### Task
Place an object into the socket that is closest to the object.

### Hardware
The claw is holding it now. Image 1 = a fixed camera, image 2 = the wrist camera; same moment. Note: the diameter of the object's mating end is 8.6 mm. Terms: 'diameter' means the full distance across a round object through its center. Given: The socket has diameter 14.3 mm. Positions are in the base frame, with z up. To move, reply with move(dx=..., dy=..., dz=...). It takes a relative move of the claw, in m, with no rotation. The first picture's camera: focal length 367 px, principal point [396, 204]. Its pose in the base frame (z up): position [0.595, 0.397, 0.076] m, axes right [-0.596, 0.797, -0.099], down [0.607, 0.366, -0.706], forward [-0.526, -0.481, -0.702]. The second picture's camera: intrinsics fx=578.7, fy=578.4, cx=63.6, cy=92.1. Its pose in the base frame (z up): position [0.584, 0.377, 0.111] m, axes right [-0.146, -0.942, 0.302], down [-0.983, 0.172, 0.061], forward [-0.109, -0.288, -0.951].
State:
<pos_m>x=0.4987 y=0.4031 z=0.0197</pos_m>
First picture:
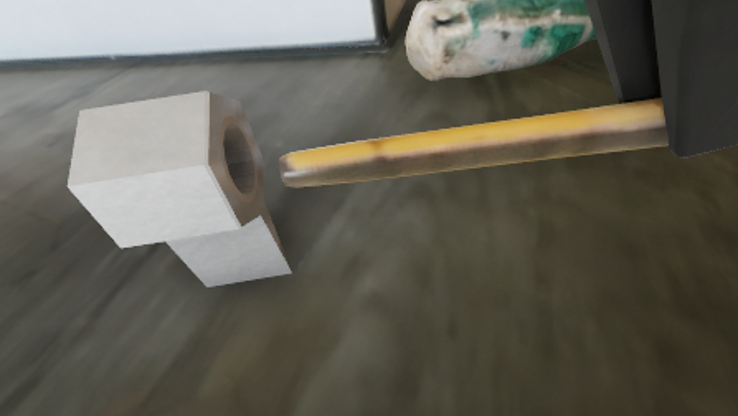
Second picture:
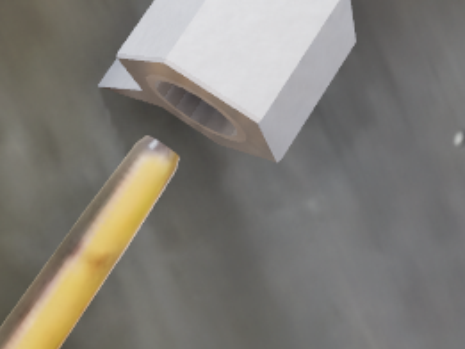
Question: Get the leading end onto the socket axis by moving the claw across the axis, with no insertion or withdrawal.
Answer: move(dx=0.0017, dy=0.0017, dz=0.0062)
